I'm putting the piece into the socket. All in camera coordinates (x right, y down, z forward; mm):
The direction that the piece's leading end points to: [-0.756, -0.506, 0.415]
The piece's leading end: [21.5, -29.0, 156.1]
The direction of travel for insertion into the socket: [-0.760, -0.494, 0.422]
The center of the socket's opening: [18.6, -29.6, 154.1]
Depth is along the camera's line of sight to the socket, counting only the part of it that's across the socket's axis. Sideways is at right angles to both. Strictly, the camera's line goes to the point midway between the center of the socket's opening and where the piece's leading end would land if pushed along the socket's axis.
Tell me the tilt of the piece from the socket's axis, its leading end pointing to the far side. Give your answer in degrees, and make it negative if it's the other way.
0
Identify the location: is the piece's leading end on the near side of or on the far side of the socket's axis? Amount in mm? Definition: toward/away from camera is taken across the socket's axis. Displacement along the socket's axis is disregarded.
far side, 3.2 mm
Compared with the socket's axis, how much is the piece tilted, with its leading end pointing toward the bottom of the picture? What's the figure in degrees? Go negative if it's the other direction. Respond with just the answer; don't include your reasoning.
-1
